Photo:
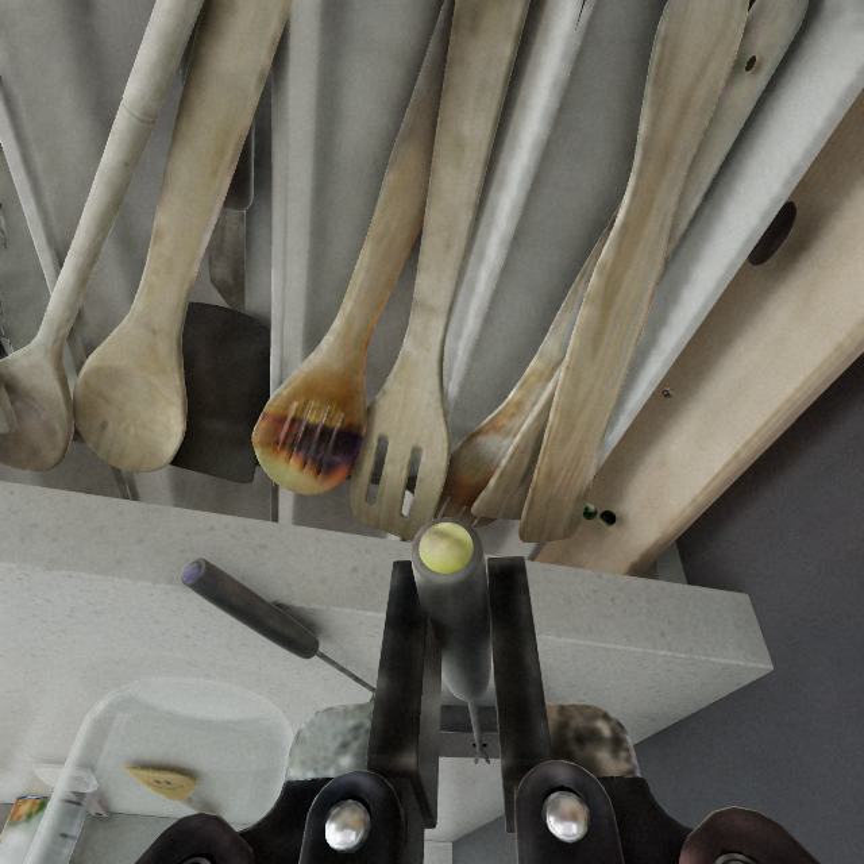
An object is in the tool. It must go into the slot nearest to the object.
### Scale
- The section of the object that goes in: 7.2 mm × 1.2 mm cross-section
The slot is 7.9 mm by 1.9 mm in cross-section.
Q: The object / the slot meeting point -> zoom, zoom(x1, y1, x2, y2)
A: zoom(400, 710, 540, 850)
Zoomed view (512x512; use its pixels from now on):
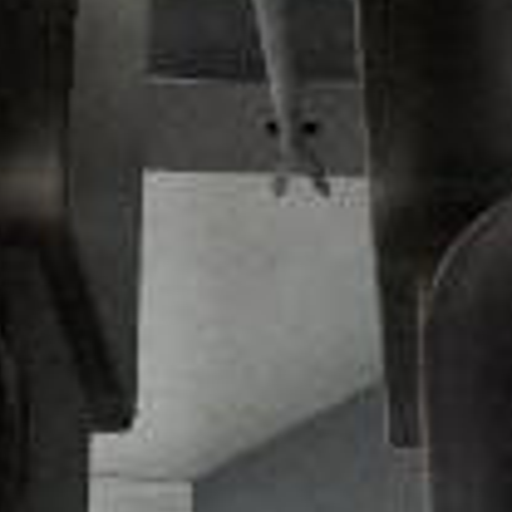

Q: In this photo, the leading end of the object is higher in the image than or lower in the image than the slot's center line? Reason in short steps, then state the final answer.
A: Leading end at (302, 193), slot at (291, 129)
Gap along the axis ≈ 18.2 mm
Pushed straight in, it lands at (302, 186)
Its miss has a component of 56.1 px down in the image
Scale that way ≈ 8.47 px/mm
Offset = 56.1 / 8.47 = 6.6 mm
Answer: Lower

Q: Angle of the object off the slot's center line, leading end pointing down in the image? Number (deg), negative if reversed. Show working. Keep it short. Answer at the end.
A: Leading end at (302, 193)
50 mm back along its center line: (291, 127)
If it were straight, that would be at (301, 221)
The difference has a component of 93.2 px up in the image
At about 10.75 px/mm, that's 93.2 / 10.75 = 8.7 mm
Its back end leans asin(8.7 / 50) = 10° that way, so its leading end points down in the image
Answer: +10

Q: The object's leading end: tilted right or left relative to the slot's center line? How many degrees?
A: Right, 1°

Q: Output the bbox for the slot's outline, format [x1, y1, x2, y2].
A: [262, 121, 320, 138]

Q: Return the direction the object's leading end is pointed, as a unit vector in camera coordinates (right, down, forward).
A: [0.09, 0.60, 0.80]
